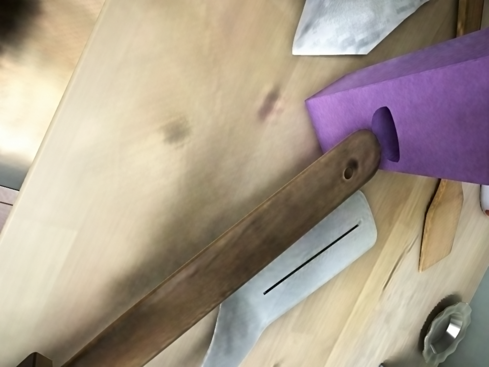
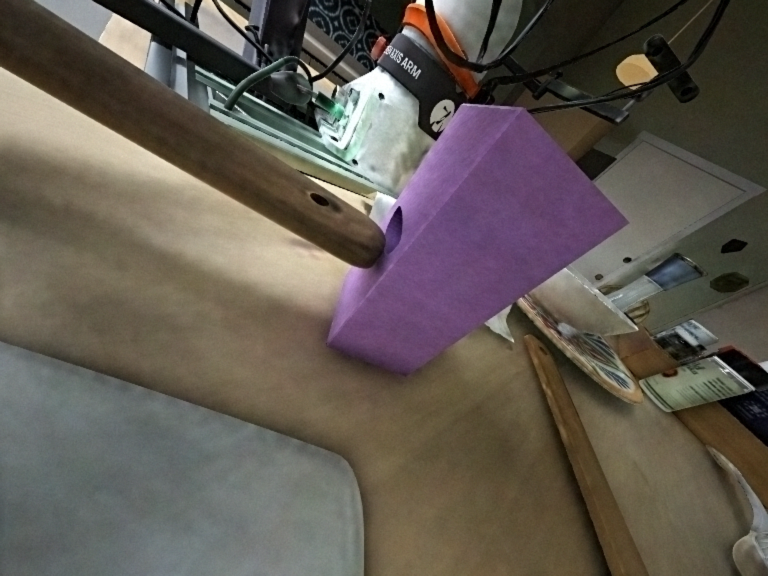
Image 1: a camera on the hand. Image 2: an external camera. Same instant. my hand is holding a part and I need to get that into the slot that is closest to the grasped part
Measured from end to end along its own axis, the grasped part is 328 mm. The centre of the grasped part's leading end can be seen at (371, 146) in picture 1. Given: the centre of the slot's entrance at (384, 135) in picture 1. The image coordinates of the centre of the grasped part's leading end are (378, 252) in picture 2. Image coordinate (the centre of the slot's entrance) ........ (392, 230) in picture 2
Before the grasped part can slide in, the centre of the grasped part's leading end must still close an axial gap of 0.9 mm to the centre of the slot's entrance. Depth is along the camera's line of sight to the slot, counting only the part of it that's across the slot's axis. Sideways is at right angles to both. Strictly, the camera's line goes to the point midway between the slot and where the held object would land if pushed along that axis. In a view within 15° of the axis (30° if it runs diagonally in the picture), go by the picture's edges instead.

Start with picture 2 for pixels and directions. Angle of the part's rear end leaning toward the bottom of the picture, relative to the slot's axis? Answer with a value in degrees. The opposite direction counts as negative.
-1.2
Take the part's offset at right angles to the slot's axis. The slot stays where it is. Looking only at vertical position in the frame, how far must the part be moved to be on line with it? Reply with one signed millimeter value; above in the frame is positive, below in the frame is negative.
+9.1 mm
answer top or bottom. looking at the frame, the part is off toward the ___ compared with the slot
bottom
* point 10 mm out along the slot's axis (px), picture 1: (370, 146)
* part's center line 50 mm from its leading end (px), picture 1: (302, 201)
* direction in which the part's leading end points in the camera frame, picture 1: [0.79, -0.56, 0.24]
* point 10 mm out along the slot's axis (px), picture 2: (368, 215)
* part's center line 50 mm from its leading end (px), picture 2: (225, 160)
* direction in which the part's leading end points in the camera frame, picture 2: [0.83, 0.45, 0.33]
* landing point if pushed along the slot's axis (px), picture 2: (380, 254)
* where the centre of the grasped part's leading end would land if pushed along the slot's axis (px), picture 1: (372, 145)
